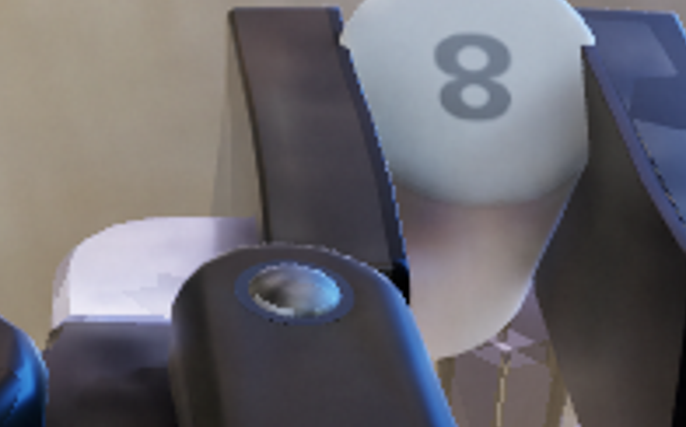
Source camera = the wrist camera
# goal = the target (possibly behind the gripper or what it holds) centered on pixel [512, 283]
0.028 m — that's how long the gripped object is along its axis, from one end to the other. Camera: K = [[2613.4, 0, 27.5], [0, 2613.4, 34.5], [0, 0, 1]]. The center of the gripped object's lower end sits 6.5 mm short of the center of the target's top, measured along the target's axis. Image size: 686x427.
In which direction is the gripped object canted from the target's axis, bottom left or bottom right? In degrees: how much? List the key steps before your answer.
Bottom at (410, 243)
20 mm back along its center line: (454, 127)
If it were straight, that would be at (415, 114)
The difference has a component of 39.8 px right
At about 15.58 px/mm, that's 39.8 / 15.58 = 2.6 mm
Its top leans asin(2.6 / 20) = 7° that way, so its bottom points left
Answer: left, 7°

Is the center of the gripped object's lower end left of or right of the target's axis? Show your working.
Bottom at (410, 243), target at (512, 283)
Gap along the axis ≈ 6.5 mm
Pushed straight on, it lands at (409, 280)
Its miss has a component of 102.8 px left
Scale that way ≈ 13.78 px/mm
Offset = 102.8 / 13.78 = 7.5 mm
Answer: left

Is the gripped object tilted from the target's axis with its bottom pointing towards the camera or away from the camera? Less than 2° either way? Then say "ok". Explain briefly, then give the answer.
If it were straight, the gripped object would be seen about 25° from end-on
It's seen about 24° from end-on
Its top leans 25 - 24 = 1° towards the camera, so its bottom points away from the camera
Answer: ok

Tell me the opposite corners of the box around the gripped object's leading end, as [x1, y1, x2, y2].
[287, 130, 533, 361]

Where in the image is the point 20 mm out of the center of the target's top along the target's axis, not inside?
(527, 161)

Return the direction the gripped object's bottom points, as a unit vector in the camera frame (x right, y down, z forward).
[-0.01, 0.45, 0.89]
